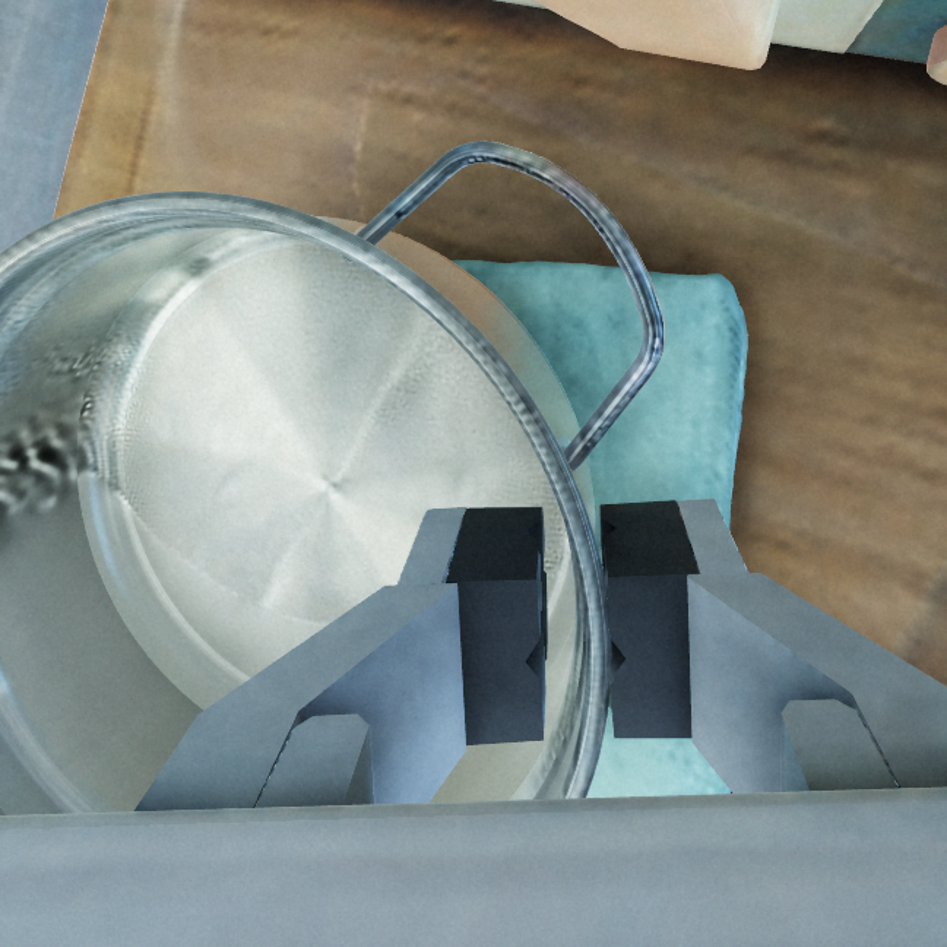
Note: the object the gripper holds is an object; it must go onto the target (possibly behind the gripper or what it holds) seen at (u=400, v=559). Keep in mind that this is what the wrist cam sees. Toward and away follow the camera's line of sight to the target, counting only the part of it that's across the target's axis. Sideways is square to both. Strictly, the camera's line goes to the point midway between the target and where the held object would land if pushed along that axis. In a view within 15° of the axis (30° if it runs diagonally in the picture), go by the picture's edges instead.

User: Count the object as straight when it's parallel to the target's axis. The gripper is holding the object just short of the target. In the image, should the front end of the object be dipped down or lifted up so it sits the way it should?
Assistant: down
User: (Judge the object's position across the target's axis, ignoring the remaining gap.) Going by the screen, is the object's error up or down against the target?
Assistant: The error is up on the screen.
